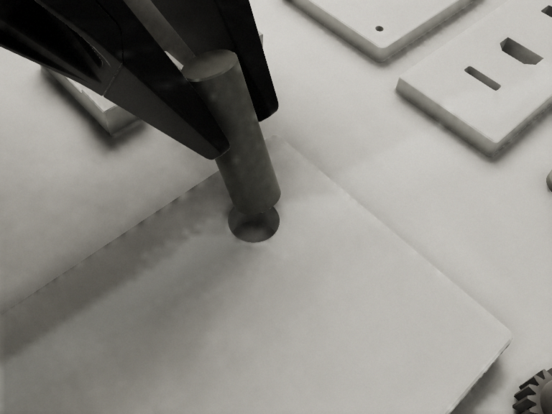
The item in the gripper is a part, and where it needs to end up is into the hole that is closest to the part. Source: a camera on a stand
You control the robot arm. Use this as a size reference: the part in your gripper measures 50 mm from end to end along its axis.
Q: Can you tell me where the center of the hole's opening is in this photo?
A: (253, 220)

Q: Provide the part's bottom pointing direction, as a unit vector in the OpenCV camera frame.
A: [0.24, 0.72, 0.65]

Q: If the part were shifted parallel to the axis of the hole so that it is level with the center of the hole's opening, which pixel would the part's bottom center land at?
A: (257, 205)

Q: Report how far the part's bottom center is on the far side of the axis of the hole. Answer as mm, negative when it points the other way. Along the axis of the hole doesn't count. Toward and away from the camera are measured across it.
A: 5.7

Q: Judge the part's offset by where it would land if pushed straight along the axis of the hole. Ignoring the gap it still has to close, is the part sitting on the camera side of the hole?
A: No

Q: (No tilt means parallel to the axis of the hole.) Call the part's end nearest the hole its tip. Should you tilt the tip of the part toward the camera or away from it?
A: away

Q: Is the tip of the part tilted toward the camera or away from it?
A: toward

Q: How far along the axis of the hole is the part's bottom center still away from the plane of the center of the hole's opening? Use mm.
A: 4.3 mm

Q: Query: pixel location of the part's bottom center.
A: (257, 198)

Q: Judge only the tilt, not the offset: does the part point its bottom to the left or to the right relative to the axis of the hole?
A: right

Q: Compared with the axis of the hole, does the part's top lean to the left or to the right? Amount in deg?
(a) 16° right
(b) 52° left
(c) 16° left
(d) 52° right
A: c

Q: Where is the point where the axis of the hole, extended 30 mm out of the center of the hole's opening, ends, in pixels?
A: (254, 162)

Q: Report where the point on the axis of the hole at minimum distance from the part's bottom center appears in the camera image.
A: (253, 212)

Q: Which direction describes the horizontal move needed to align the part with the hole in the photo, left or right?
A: Left

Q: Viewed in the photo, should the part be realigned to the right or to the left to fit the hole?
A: Left

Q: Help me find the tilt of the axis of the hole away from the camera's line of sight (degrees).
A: 33

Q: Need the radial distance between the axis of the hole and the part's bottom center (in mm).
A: 5.9
